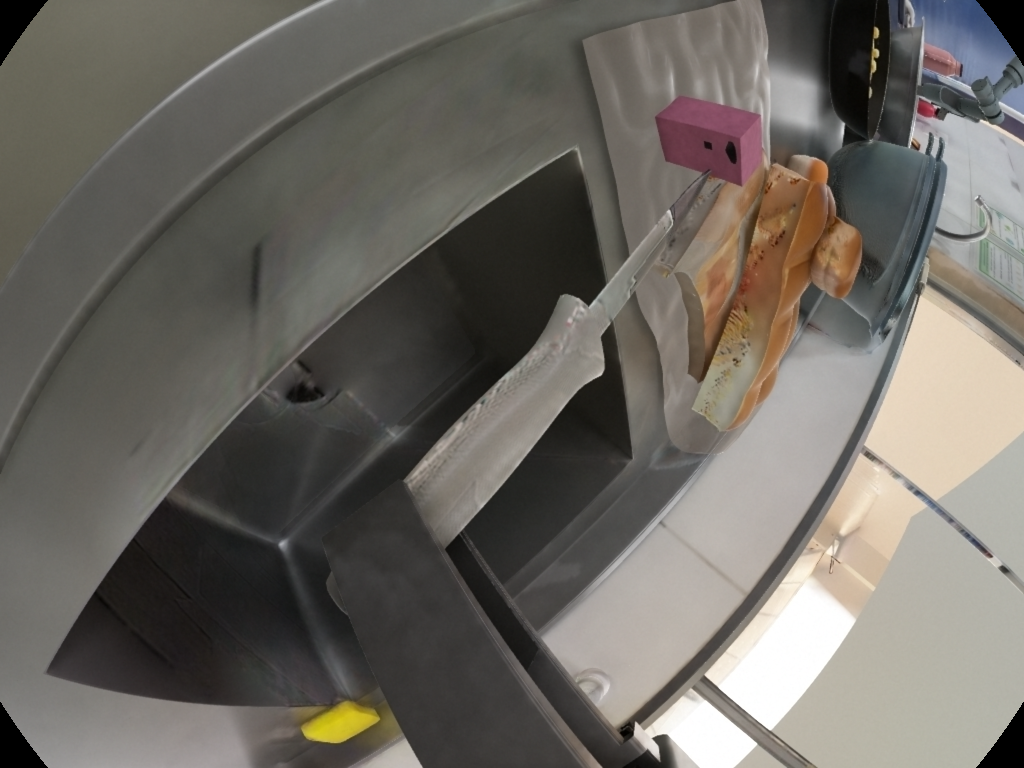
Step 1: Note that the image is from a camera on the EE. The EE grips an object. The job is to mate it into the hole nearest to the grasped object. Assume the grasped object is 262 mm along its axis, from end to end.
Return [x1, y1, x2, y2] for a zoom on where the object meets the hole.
[670, 120, 770, 220]
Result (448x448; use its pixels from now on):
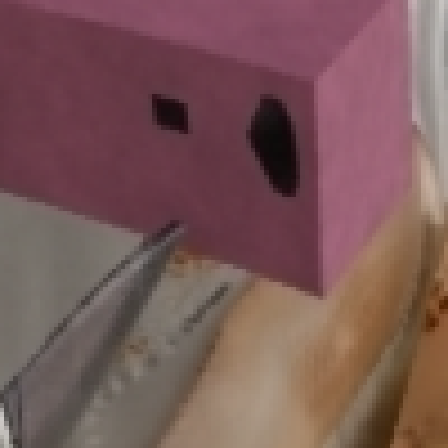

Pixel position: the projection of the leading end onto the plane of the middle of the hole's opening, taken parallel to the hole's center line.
[247, 153]

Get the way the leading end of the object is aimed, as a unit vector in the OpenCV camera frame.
[0.62, -0.71, 0.32]

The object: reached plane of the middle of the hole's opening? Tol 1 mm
No

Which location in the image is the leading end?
[179, 229]

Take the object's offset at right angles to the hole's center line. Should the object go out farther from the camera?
No

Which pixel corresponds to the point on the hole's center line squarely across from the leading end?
[205, 221]

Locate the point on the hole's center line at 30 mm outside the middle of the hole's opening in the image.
[169, 261]

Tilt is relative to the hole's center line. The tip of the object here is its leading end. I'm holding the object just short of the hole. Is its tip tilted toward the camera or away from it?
Away from the camera.

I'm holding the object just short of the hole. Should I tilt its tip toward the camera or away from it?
Toward the camera.

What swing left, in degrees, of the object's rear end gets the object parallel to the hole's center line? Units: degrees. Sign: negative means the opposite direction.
+1

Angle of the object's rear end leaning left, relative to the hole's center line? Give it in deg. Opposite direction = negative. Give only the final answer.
-1

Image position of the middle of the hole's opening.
[272, 145]

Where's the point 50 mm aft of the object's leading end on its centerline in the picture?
[33, 405]
